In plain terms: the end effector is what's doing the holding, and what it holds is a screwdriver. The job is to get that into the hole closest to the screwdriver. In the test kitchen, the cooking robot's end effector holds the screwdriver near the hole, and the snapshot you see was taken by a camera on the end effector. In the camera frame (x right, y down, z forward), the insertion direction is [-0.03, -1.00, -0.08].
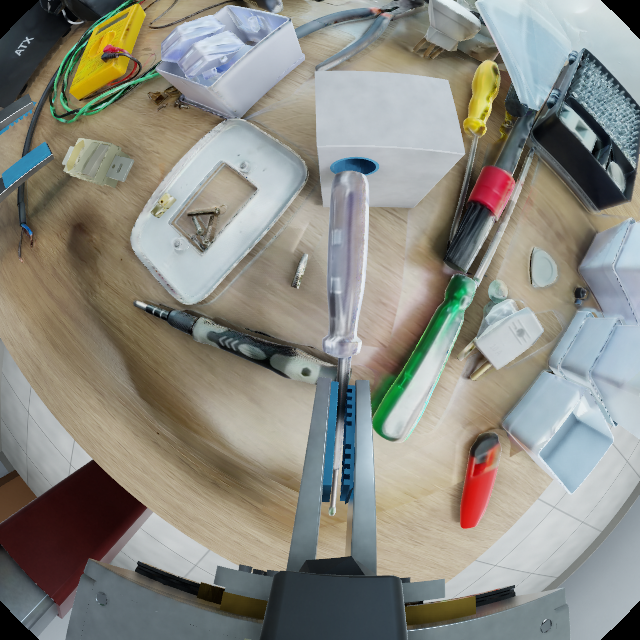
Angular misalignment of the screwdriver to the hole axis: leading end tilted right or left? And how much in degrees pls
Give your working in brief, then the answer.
Leading end at (350, 174)
50 mm back along its center line: (346, 283)
If it were straight, that would be at (354, 283)
The difference has a component of 8.8 px left
At about 2.32 px/mm, that's 8.8 / 2.32 = 3.8 mm
Its back end leans asin(3.8 / 50) = 4° that way, so its leading end points right
Answer: right, 4 deg

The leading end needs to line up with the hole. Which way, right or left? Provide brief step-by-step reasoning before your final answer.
Leading end at (350, 174), hole at (354, 167)
Gap along the axis ≈ 3.6 mm
Pushed straight in, it lands at (350, 167)
Its miss has a component of 4.7 px left
Scale that way ≈ 2.2 px/mm
Offset = 4.7 / 2.2 = 2.1 mm
Answer: right

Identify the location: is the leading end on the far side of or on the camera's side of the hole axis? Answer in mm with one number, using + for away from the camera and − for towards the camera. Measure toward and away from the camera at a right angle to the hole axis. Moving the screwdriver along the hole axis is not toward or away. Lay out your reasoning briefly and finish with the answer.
Leading end at (350, 174), hole at (354, 167)
Gap along the axis ≈ 3.6 mm
Pushed straight in, it lands at (350, 167)
Its miss has a component of 0.1 px away from the camera
Scale that way ≈ 0.89 px/mm
Offset = 0.1 / 0.89 = 0.1 mm
Answer: 0.1

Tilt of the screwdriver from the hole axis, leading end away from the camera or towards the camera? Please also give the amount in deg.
0 deg
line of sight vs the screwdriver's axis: 67 deg
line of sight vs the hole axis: 65 deg
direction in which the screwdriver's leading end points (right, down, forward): [0.05, -0.99, -0.09]
